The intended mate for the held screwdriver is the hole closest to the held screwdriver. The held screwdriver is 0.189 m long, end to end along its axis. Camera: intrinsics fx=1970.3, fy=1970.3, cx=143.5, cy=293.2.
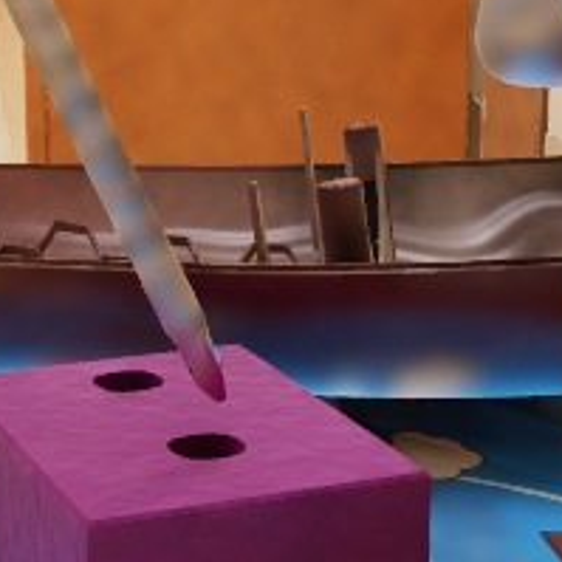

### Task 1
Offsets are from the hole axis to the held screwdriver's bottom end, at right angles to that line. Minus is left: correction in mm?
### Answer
-1.8 mm

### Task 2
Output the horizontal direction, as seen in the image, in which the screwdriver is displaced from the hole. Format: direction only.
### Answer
right

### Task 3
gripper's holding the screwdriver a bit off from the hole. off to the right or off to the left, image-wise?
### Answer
to the right

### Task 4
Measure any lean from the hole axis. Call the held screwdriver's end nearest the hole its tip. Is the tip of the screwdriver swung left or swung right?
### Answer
It's swung right.

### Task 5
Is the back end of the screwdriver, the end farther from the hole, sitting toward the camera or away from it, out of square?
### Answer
Toward the camera

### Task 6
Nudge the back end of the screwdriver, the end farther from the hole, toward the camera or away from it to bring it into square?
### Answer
Away from it

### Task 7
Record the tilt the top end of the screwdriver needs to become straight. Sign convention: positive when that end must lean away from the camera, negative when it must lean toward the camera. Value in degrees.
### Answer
11°
